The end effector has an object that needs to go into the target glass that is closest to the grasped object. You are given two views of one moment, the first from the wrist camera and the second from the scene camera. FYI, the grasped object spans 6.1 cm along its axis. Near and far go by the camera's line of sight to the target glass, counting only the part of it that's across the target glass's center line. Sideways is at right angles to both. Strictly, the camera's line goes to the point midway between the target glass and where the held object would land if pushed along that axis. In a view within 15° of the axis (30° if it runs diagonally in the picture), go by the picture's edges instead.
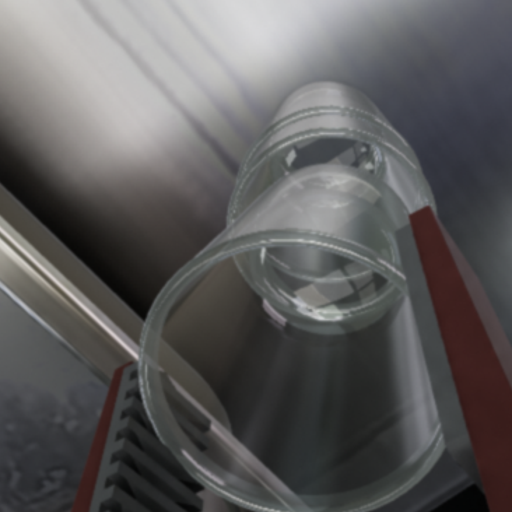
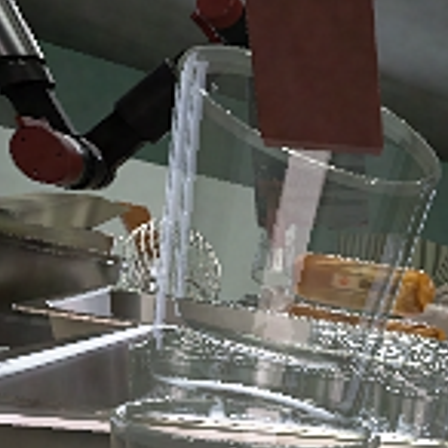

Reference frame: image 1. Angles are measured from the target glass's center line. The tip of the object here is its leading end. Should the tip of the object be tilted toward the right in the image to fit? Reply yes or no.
no

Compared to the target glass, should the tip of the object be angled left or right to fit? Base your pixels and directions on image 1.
Left.

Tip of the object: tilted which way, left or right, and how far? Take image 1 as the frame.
7.1° to the right

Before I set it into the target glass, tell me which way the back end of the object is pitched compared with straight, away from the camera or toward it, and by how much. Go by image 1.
Toward the camera by 3.1°

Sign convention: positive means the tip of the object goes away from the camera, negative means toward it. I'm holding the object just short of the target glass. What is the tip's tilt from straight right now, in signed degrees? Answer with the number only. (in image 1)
3.1

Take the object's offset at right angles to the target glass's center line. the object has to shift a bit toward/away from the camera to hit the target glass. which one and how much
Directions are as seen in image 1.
toward, 1 mm
